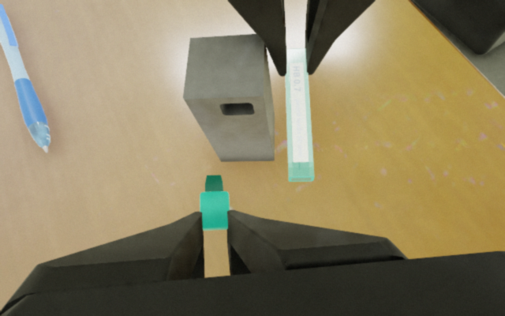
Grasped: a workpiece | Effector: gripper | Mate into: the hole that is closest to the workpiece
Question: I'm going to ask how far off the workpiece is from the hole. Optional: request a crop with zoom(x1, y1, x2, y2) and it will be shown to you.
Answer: zoom(110, 50, 310, 250)
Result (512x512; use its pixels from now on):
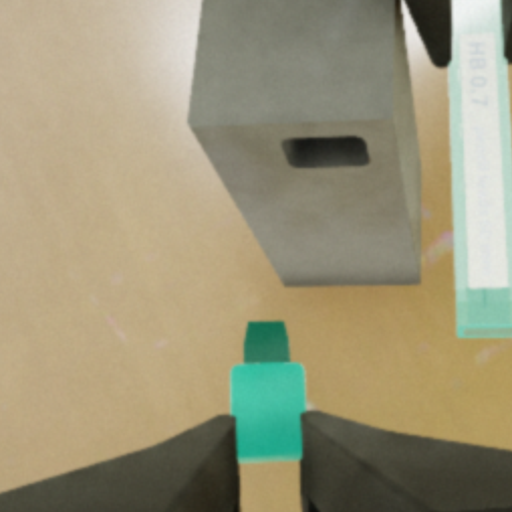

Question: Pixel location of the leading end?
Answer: (265, 323)

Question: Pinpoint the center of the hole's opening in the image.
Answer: (326, 152)

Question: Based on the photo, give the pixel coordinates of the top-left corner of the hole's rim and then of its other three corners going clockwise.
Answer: (278, 138), (364, 135), (371, 165), (290, 168)

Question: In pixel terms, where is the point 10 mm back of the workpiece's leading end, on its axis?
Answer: (267, 391)

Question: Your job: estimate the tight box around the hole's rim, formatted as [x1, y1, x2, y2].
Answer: [278, 135, 371, 168]

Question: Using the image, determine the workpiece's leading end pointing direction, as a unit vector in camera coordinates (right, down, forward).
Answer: [-0.07, -0.93, 0.37]

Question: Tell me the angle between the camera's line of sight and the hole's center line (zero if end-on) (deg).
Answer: 61

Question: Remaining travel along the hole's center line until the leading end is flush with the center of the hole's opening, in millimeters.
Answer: 27.3 mm

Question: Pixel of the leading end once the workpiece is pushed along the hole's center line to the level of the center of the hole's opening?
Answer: (278, 157)

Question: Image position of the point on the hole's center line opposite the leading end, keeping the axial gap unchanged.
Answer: (317, 321)

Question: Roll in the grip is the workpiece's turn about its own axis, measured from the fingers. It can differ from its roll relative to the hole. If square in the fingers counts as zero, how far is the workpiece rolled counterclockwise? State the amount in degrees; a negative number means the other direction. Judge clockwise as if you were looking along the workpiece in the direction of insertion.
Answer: 0

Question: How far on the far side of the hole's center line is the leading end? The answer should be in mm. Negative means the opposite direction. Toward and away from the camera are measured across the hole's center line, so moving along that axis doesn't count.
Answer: 2.6

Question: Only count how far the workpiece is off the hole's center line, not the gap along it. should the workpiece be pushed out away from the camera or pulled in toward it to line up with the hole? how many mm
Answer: pulled in toward the camera, 2.6 mm

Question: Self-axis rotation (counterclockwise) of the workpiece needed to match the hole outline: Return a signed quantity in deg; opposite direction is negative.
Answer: 13

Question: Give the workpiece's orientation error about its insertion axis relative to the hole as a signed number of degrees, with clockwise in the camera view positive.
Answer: 13°

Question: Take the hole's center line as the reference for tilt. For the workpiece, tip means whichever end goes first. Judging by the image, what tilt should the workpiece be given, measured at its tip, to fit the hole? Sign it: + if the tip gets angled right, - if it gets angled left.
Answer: 6°

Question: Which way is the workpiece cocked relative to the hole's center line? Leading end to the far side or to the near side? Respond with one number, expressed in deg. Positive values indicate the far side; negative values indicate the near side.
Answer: 1
